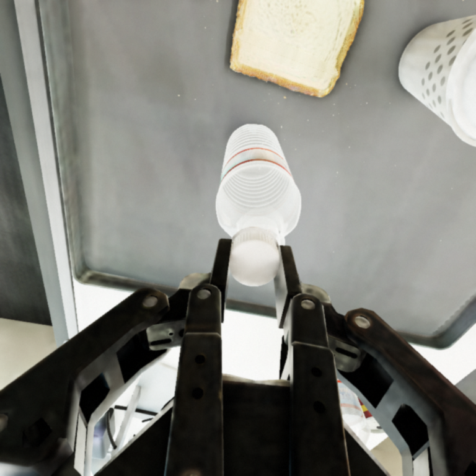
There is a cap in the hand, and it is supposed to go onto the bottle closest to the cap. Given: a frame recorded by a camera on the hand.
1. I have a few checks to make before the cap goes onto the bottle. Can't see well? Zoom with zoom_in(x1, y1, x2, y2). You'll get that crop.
zoom_in(210, 200, 320, 310)
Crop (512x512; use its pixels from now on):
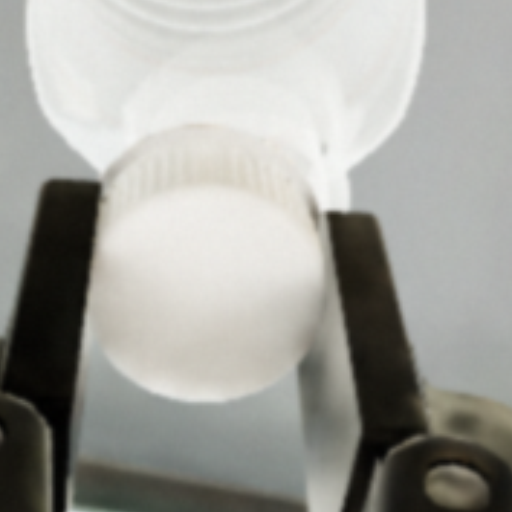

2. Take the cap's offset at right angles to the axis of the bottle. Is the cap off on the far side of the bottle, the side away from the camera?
No

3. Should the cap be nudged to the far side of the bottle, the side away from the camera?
Yes

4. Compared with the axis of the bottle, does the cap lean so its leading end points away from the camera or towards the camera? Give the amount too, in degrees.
Away, 11 deg

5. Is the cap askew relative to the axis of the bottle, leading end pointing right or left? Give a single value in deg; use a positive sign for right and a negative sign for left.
-1

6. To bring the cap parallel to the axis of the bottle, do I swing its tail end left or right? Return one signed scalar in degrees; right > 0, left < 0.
-1
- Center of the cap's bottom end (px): (201, 234)
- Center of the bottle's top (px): (236, 208)
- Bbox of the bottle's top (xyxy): [145, 130, 328, 281]
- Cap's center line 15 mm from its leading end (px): (205, 295)
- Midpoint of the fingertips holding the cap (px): (201, 260)
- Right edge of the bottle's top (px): (329, 204)
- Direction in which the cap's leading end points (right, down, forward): [0.02, -0.38, 0.93]

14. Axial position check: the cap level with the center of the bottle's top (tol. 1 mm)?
No
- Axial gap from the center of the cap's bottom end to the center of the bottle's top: 8 mm
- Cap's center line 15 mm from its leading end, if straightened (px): (203, 318)
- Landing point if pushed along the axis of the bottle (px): (200, 193)
